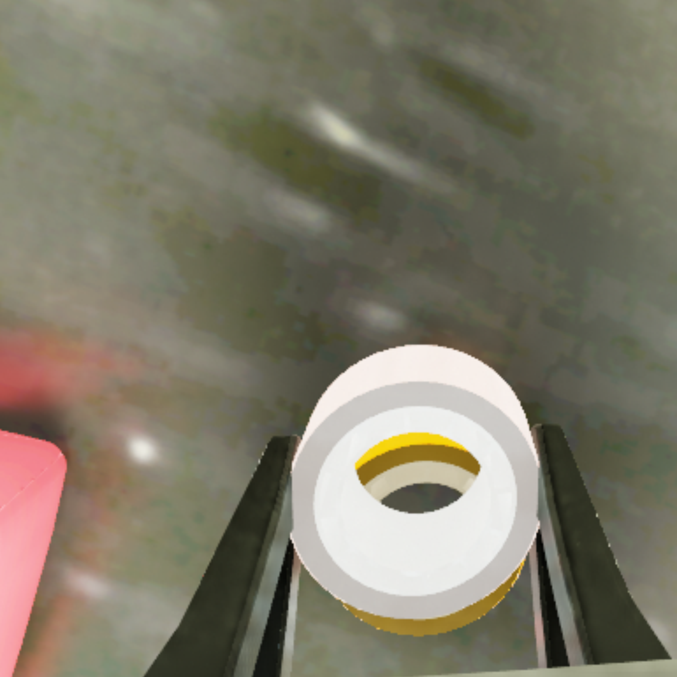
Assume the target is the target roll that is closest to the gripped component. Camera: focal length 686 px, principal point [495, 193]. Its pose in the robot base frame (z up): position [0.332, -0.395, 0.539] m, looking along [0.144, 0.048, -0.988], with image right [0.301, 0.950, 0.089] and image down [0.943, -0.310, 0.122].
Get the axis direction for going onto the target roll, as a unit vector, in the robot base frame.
[0.00, 0.00, -1.00]

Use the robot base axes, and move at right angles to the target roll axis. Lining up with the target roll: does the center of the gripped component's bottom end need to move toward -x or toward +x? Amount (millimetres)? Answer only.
+x, 20 mm

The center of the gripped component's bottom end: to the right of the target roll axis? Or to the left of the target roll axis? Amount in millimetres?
Left, 2 mm

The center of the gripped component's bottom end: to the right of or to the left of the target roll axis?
Left

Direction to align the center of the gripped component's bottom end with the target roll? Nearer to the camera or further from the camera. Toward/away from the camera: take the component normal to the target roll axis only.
Further

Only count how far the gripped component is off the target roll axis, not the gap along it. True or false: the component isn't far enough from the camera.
True

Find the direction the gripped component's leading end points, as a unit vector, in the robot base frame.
[0.00, 0.00, -1.00]

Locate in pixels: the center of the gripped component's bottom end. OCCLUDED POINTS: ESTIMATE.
[418, 452]

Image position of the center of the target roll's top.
[424, 541]

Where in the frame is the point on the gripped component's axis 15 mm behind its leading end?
[416, 495]

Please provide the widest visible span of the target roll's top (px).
212 px

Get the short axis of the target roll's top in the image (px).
193 px

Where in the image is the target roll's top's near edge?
[427, 441]

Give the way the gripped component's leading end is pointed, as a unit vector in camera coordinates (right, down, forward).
[-0.09, -0.12, 0.99]

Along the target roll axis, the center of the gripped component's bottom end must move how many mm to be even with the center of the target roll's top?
2 mm

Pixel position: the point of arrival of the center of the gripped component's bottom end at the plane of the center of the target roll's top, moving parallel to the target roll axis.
[419, 447]

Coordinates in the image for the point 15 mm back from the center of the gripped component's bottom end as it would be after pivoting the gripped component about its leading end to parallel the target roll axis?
[417, 495]
